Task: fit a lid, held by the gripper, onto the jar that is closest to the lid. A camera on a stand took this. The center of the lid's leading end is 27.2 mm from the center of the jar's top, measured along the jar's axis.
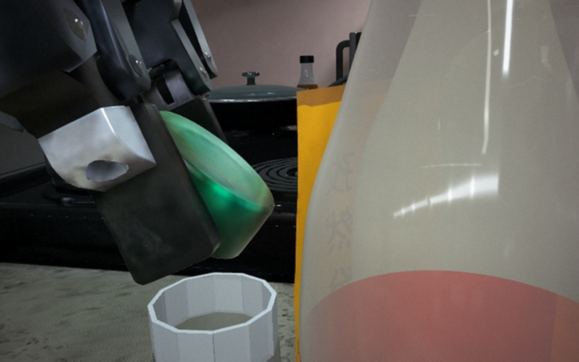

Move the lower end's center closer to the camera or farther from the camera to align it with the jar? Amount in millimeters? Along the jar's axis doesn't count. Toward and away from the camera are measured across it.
5 mm closer
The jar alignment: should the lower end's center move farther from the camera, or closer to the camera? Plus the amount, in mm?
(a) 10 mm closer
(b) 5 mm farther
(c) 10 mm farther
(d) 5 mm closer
d
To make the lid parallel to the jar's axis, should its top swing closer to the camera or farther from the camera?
Farther
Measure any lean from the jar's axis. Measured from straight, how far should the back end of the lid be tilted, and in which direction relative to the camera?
11°, away from the camera
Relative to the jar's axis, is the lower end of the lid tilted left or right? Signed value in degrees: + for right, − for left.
-39
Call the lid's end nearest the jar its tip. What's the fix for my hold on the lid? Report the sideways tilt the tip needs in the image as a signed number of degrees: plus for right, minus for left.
39°
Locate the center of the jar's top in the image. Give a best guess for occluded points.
(213, 299)
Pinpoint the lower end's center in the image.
(181, 206)
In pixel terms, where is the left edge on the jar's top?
(147, 307)
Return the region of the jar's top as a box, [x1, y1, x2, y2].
[147, 272, 276, 333]
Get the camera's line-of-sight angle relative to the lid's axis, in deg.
68
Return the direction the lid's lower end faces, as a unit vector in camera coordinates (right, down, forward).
[-0.62, 0.76, 0.19]
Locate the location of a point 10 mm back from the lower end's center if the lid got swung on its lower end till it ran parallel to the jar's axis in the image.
(178, 172)
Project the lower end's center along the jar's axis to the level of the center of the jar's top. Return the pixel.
(189, 294)
